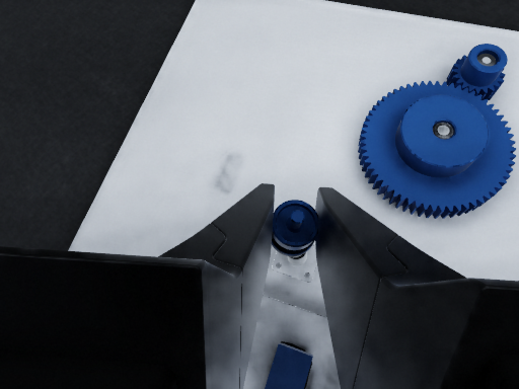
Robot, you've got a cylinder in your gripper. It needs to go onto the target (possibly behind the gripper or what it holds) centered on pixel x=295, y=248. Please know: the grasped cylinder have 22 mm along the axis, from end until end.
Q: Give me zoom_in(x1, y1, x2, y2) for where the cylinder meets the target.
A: zoom_in(240, 180, 350, 290)
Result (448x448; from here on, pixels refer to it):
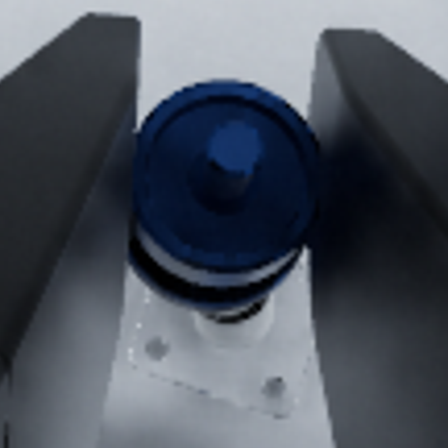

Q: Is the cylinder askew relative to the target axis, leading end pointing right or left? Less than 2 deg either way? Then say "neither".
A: Left

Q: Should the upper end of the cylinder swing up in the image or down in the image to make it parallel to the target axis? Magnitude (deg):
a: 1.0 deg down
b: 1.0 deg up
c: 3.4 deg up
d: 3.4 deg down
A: c

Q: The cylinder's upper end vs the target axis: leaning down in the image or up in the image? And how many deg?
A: Down, 3.4 deg

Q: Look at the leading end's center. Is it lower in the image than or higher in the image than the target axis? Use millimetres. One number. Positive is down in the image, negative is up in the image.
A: 2

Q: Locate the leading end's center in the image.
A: (210, 217)

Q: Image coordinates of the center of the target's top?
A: (227, 277)

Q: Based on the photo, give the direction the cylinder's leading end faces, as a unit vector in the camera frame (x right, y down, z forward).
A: [0.01, 0.29, 0.96]

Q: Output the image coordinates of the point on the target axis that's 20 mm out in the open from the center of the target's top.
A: (219, 224)

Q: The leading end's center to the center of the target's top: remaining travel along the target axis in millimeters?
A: Can't tell exactly from nearly end-on: probably 27 to 42 mm. A side view would help.

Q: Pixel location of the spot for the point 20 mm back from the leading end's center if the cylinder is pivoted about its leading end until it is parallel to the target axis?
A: (196, 138)

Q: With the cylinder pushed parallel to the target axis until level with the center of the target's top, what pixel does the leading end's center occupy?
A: (224, 297)
